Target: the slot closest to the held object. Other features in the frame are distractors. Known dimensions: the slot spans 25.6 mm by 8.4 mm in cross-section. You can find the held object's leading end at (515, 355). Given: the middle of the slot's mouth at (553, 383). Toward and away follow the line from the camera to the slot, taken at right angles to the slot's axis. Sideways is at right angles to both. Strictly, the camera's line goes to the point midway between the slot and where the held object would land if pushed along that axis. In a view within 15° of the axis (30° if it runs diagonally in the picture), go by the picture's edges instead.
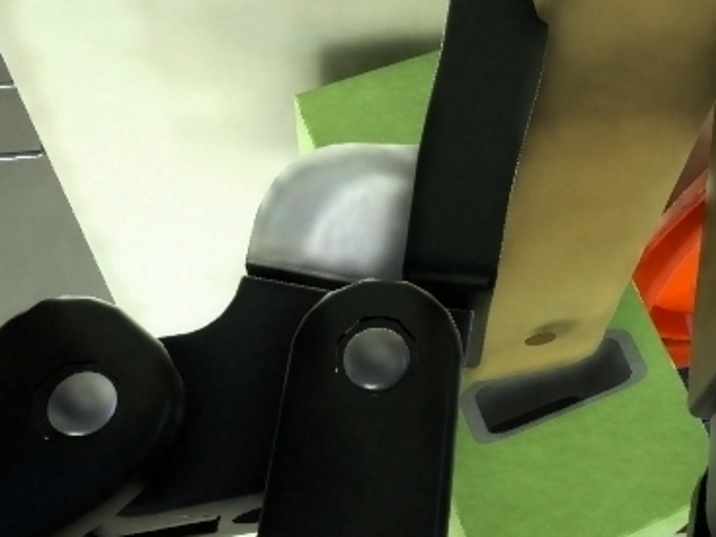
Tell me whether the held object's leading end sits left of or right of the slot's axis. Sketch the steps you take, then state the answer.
Leading end at (515, 355), slot at (553, 383)
Gap along the axis ≈ 12.9 mm
Pushed straight in, it lands at (506, 379)
Its miss has a component of 45.0 px left
Scale that way ≈ 6.29 px/mm
Offset = 45.0 / 6.29 = 7.2 mm
=> left
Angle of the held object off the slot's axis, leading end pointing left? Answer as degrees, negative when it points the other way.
-1
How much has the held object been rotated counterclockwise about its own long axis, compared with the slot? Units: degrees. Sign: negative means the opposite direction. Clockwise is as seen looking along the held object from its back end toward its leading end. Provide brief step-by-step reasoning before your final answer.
Across its leading end, its midline runs from (448, 367) to (581, 344)
Matched to the slot, that would run from (452, 380) to (577, 331)
So it's rolled about 12° clockwise
=> -12
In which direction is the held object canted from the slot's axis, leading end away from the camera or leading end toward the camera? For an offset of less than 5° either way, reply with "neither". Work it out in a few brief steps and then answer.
If it were straight, the held object would be seen about 18° from end-on
It's seen about 19° from end-on
Its back end leans 19 - 18 = 1° away from the camera, so its leading end points toward the camera
=> neither
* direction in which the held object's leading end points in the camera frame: [-0.10, 0.51, 0.85]
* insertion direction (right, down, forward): [-0.10, 0.49, 0.87]
